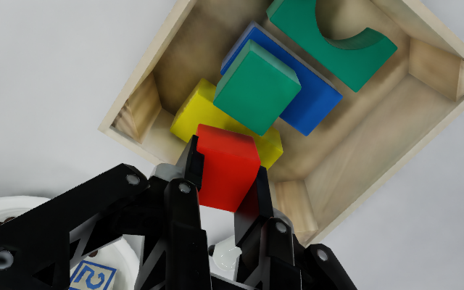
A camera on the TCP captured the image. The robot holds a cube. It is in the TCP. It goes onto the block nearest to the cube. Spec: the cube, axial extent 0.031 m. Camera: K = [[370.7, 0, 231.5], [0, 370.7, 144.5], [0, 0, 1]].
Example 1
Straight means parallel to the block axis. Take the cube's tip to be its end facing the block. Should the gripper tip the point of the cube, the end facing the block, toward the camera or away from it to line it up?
Toward the camera

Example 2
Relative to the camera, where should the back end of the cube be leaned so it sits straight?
Away from the camera

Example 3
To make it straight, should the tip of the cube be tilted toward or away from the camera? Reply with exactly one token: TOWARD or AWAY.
TOWARD

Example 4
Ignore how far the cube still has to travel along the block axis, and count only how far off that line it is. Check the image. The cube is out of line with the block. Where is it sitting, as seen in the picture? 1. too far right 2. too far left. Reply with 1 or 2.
2

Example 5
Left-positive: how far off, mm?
4 mm

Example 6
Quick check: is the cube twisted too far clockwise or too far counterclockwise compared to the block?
counterclockwise

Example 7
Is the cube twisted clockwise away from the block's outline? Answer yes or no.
No

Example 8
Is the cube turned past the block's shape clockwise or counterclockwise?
counterclockwise

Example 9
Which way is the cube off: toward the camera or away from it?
Toward the camera, 2 mm.

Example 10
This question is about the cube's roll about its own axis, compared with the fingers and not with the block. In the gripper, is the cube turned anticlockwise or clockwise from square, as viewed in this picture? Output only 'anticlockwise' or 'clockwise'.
anticlockwise

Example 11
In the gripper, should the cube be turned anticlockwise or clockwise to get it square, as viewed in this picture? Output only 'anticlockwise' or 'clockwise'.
clockwise

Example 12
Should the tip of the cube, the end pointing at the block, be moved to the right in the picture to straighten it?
Yes

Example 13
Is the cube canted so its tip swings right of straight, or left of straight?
Left
